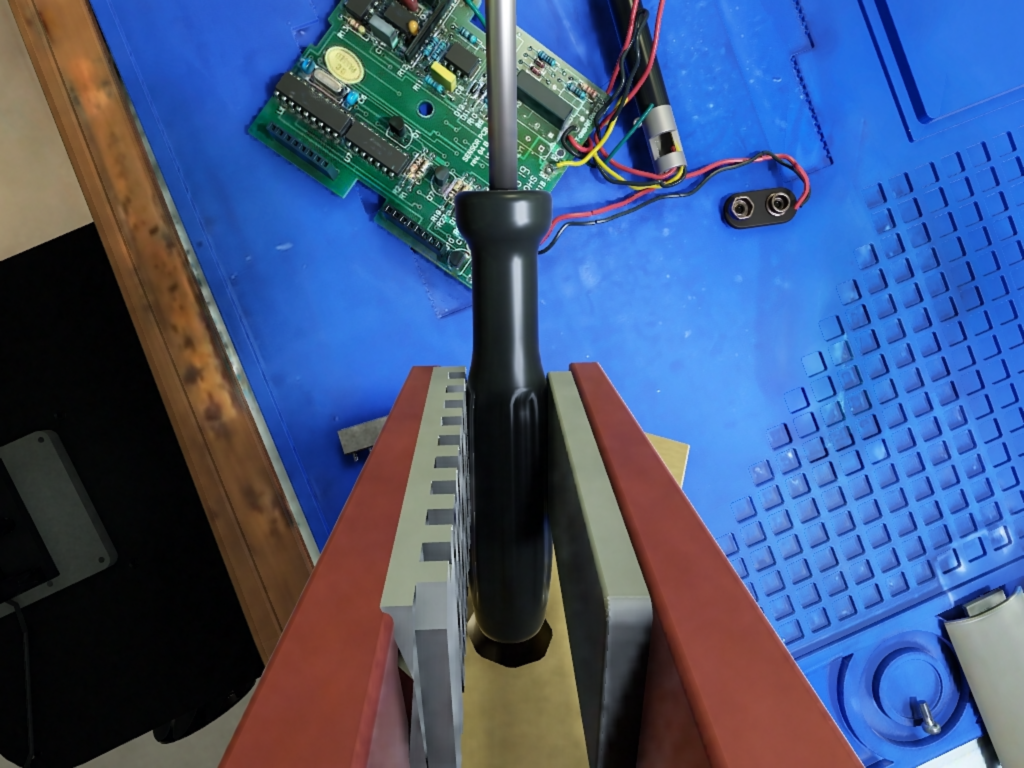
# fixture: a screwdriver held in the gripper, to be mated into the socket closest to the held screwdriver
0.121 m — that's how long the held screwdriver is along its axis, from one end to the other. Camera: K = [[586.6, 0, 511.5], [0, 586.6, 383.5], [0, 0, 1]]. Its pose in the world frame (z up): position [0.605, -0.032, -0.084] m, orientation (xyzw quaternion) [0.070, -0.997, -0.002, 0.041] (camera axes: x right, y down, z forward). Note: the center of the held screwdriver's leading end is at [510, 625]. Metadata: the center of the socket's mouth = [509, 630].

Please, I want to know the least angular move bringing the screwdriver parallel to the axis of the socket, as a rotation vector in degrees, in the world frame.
[-7, -3, -7]
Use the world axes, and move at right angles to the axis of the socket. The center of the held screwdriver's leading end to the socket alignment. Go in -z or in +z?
-z
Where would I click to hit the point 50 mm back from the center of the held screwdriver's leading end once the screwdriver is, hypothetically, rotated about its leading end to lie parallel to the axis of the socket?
[567, 287]
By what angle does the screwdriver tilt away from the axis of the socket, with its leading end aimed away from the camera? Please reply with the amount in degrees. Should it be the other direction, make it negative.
-6
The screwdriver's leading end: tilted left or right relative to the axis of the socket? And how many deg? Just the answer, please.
right, 8 deg
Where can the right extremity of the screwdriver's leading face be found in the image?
[543, 628]
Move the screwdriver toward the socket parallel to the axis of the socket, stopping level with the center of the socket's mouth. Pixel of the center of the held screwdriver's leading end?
[507, 643]
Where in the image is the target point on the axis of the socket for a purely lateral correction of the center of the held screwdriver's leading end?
[512, 612]
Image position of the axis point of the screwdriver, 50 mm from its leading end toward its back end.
[505, 272]
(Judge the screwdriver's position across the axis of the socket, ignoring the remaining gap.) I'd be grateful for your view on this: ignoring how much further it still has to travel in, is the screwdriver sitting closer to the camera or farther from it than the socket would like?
closer
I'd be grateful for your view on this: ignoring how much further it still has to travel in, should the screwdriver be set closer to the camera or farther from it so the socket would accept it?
farther
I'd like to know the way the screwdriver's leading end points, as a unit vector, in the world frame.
[-0.17, 0.94, -0.31]
